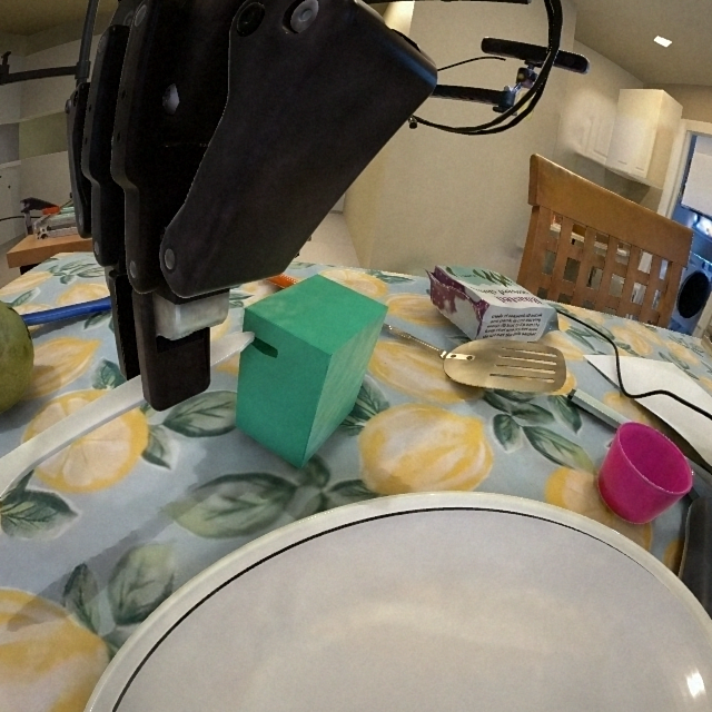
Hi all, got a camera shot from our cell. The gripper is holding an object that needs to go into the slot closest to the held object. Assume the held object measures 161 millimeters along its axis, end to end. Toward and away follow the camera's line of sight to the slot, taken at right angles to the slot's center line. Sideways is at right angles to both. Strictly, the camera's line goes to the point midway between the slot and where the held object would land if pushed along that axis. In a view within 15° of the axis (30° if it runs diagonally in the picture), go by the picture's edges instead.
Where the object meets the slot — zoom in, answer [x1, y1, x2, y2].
[180, 280, 300, 400]
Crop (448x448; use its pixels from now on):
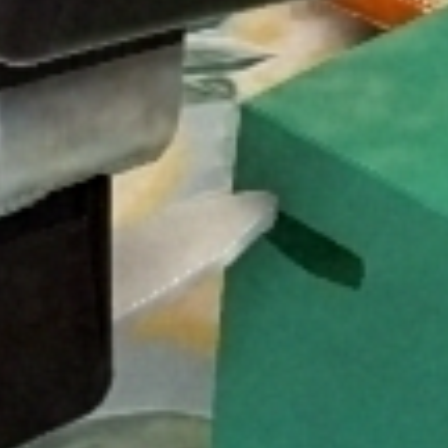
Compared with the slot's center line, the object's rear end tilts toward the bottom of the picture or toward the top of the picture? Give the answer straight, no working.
up
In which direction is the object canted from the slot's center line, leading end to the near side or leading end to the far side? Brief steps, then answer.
If it were straight, the object would be seen about 49° from end-on
It's seen about 54° from end-on
Its rear end leans 54 - 49 = 5° to the far side, so its leading end points to the near side
=> near side
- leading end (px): [270, 203]
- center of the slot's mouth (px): [309, 249]
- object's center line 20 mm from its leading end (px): [121, 278]
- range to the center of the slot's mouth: 14.5 cm
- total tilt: 7 deg
